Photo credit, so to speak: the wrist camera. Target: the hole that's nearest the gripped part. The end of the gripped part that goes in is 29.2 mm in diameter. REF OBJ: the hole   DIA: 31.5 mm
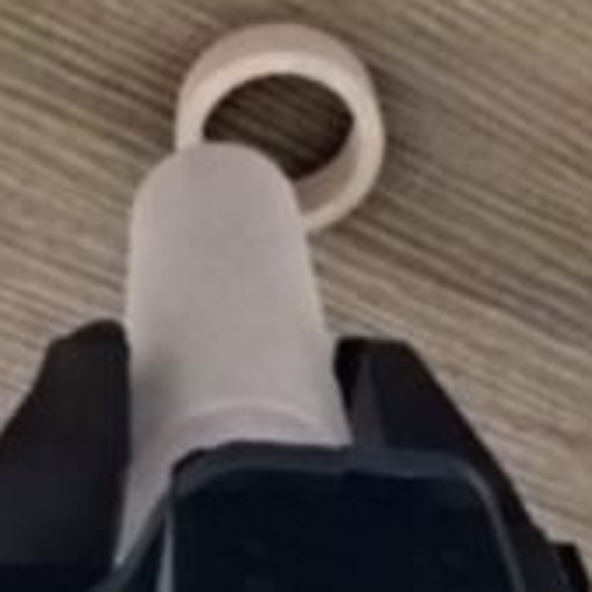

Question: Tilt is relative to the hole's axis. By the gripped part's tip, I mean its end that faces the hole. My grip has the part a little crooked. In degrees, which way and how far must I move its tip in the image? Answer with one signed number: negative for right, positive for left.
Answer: -2°
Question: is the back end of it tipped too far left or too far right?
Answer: right
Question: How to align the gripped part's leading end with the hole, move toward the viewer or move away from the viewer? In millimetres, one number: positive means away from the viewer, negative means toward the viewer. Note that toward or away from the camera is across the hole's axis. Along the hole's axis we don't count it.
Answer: 2
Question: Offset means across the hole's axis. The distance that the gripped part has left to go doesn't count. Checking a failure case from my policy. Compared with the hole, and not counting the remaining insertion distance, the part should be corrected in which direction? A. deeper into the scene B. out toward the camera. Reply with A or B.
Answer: A
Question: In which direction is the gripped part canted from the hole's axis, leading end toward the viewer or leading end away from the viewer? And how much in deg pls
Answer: 8° away
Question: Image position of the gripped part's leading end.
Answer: (215, 220)
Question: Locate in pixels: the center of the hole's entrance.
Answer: (280, 148)
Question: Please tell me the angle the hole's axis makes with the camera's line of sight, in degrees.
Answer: 28
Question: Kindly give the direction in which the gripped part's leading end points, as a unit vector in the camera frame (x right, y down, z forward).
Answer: [-0.10, -0.26, 0.96]
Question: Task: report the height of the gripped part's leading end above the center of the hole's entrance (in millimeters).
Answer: 30
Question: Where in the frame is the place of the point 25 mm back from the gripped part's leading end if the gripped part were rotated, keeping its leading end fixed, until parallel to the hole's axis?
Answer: (216, 299)
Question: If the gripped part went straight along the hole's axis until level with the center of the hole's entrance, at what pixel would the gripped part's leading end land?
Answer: (214, 141)
